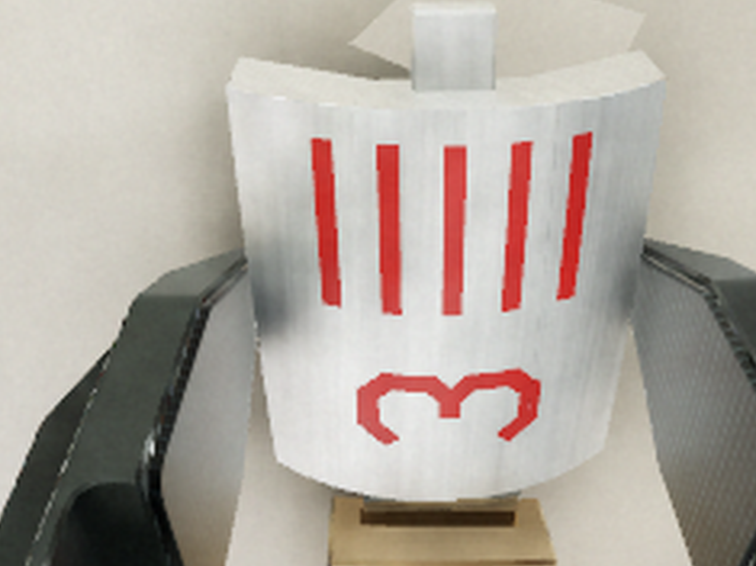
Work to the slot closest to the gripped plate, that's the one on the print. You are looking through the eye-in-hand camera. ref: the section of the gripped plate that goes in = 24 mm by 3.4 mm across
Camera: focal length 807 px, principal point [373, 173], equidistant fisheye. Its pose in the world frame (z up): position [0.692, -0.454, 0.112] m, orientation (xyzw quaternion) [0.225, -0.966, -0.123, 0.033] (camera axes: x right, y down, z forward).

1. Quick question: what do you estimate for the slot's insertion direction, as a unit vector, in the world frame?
[-0.40, 0.91, 0.00]

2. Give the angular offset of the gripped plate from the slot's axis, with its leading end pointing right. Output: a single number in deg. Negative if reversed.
2

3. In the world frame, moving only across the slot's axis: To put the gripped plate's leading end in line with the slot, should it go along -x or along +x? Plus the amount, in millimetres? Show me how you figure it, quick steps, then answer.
Move right ≈ 0.0 mm, along [-0.91, -0.40, 0.15]
Move to the far side ≈ -2.1 mm, along [-0.13, -0.06, -0.99]
x: 0.0 × -0.91 + -2.1 × -0.13 = 0.3 mm
So: +x, 0.3 mm

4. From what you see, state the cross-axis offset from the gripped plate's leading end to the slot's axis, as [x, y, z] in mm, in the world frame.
[0.2, 0.1, 2.1]

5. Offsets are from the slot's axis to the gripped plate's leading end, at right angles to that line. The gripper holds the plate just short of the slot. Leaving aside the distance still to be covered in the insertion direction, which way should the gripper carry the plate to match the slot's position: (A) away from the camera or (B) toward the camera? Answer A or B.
B

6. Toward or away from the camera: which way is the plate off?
Away from the camera

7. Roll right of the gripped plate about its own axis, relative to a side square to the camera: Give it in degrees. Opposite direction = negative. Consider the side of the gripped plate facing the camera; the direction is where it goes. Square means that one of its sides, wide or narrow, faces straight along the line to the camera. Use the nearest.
5

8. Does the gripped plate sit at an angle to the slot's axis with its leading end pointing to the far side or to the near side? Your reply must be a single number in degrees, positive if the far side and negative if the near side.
13
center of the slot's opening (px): [439, 518]
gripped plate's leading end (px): [441, 502]
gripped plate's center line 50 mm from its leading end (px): [450, 231]
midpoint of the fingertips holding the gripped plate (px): [443, 259]
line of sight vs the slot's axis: 51°
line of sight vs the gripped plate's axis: 39°
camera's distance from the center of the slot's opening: 12.9 cm
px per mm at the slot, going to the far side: 3.9
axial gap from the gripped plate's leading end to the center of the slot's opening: 1.6 mm
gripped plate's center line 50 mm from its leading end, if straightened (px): [470, 195]
